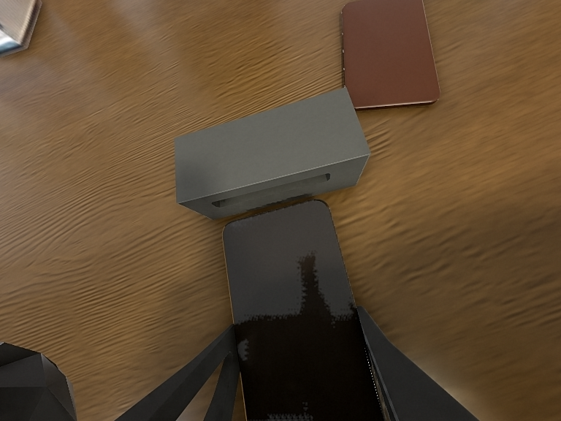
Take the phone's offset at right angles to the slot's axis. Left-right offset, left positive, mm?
2 mm
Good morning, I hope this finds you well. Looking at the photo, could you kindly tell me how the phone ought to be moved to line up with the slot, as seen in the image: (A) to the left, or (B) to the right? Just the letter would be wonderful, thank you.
B
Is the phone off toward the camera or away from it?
away
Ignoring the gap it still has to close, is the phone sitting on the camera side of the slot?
No
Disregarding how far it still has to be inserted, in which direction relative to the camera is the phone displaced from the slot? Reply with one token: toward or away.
away
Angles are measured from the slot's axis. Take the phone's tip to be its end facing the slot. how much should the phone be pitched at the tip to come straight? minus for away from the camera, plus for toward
-4°
